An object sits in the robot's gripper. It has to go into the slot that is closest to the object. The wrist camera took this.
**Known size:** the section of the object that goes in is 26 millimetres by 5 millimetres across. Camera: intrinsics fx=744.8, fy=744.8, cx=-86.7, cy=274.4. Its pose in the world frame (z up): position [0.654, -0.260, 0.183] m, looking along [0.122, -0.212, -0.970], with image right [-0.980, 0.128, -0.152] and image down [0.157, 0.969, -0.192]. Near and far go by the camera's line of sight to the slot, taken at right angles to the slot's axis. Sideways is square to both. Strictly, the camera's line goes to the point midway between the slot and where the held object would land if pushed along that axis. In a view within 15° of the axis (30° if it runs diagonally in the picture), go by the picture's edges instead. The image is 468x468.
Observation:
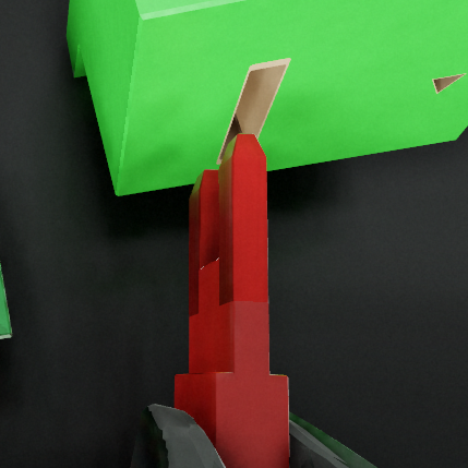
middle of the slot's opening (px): (249, 116)
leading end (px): (223, 156)
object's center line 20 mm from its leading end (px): (224, 275)
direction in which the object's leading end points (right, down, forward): [0.05, -0.99, 0.14]
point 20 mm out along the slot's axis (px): (283, 213)
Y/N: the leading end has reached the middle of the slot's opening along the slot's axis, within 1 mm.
no
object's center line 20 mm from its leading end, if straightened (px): (258, 264)
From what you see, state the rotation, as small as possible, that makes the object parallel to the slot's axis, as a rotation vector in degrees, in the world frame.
[16, -3, 11]
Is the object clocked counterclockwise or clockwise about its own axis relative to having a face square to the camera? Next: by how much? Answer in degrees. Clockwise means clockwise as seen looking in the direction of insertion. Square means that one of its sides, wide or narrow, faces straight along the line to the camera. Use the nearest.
clockwise, 16°
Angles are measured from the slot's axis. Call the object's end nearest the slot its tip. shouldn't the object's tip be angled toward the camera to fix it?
no
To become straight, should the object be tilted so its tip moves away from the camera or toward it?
It should be tilted so its tip moves away from the camera.
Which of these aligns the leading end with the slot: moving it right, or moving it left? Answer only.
right
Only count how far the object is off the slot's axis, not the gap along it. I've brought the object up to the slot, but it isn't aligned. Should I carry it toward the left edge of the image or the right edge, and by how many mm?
The right edge, 5.8 mm
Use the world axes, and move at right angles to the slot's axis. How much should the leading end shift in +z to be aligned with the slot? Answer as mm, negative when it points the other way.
-6.5
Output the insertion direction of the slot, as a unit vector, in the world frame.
[0.00, -0.97, -0.23]
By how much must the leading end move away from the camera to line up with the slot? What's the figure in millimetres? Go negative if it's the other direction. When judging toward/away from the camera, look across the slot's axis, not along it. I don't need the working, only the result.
9.3
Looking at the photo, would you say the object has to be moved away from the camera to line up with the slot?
Yes
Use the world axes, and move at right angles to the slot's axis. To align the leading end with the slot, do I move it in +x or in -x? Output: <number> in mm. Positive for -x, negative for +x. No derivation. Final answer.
8.7
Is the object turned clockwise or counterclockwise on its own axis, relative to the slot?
clockwise
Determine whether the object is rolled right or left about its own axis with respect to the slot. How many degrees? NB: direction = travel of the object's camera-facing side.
right, 3°
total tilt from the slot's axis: 19°
